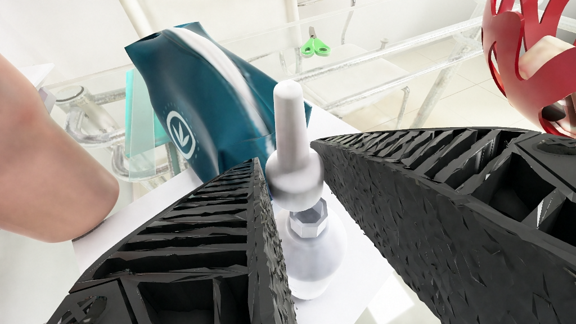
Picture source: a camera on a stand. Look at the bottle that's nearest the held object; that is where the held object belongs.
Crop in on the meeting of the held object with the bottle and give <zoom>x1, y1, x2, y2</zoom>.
<zoom>150, 70, 400, 320</zoom>
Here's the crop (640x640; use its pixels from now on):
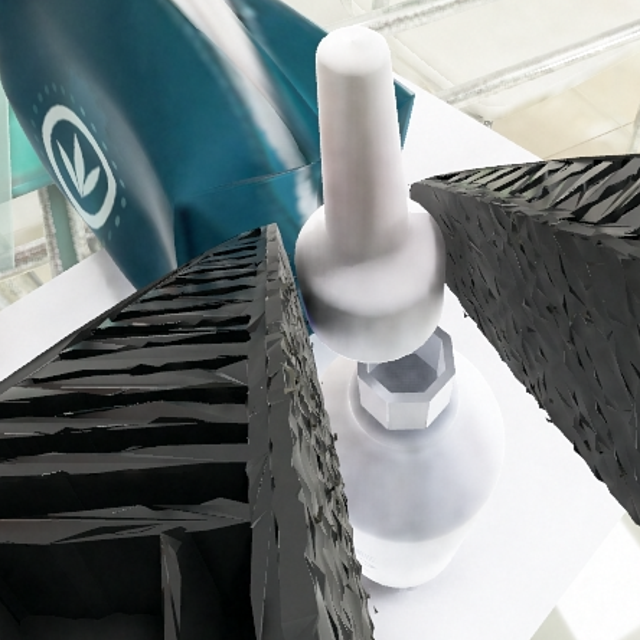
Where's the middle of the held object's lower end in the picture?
(373, 302)
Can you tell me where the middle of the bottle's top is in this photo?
(405, 355)
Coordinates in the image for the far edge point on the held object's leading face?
(374, 247)
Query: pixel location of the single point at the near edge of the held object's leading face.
(372, 366)
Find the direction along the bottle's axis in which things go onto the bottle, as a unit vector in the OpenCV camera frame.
[0.05, 0.60, 0.79]
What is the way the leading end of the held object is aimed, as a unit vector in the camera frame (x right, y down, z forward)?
[0.07, 0.60, 0.80]
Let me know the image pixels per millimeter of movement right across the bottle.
7.0
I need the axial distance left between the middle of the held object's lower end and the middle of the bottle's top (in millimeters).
5.3 mm
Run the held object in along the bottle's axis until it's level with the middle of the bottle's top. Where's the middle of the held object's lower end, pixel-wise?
(374, 320)
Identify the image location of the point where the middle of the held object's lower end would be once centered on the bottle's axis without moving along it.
(406, 339)
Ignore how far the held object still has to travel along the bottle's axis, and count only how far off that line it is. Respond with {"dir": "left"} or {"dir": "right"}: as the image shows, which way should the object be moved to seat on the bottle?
{"dir": "right"}
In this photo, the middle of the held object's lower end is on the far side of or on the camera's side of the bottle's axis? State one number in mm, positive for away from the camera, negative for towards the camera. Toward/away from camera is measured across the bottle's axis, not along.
5.7
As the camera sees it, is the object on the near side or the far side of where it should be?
the far side
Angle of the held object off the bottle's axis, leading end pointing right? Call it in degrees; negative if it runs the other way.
1.1
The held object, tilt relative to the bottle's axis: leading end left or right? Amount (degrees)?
right, 1.1°
